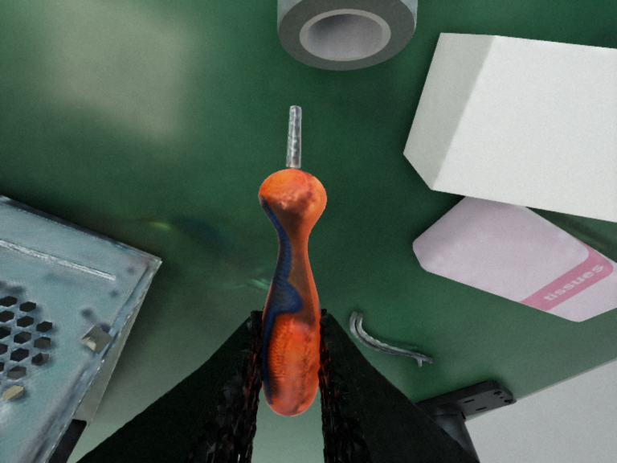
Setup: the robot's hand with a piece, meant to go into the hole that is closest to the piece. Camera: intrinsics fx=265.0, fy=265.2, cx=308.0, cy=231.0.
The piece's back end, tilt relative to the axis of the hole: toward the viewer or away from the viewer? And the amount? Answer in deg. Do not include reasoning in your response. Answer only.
away, 10°

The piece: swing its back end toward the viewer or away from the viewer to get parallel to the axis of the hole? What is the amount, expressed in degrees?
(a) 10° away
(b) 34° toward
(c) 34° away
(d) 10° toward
d

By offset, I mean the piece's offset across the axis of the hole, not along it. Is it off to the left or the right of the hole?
left

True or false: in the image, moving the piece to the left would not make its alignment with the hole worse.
False

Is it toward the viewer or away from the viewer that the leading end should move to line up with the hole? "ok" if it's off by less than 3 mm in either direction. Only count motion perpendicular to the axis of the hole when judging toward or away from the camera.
away

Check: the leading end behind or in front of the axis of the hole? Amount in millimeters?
in front, 6.2 mm

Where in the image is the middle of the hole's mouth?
(344, 39)

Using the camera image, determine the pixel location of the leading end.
(295, 106)

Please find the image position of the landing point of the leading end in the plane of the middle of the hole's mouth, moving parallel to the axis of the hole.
(296, 24)
